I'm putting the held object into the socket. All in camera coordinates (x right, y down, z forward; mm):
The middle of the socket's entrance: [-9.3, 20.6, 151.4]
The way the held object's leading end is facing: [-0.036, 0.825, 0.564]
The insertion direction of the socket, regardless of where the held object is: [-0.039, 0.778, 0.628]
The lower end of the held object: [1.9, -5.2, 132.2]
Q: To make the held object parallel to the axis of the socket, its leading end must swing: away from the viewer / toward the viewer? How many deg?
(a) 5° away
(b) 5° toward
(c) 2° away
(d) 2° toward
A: a

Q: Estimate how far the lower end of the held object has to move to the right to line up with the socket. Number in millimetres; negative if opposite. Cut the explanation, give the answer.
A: -9.9

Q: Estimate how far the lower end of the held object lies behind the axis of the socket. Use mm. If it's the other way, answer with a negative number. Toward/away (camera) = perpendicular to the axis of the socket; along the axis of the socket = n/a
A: 1.2
